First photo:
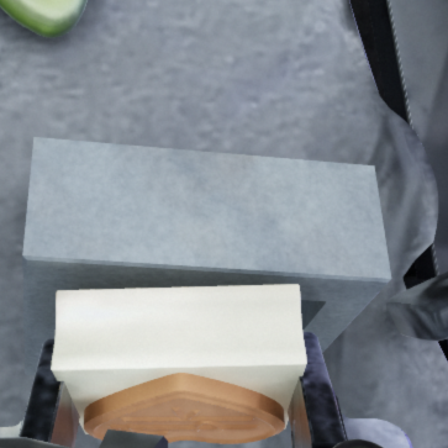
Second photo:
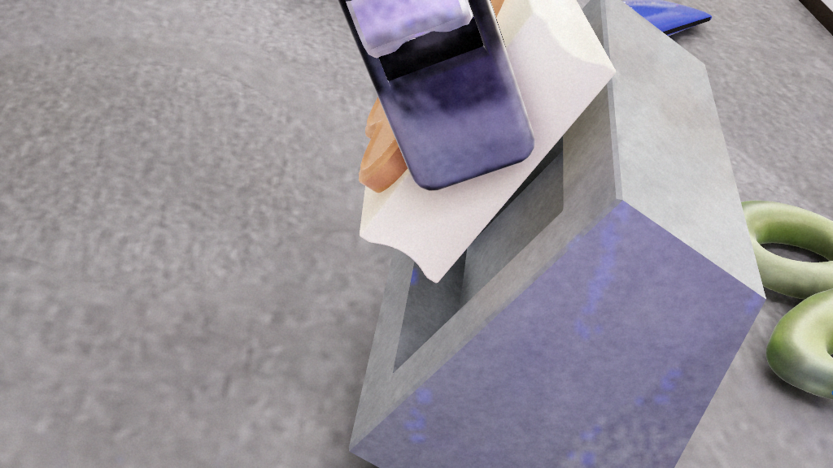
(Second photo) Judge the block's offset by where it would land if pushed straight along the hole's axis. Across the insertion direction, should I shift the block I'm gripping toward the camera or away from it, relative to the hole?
I should shift it away from the camera.

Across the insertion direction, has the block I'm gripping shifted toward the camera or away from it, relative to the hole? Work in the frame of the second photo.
It has shifted toward the camera.

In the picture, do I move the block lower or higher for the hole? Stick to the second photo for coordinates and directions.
Move it lower in the picture.
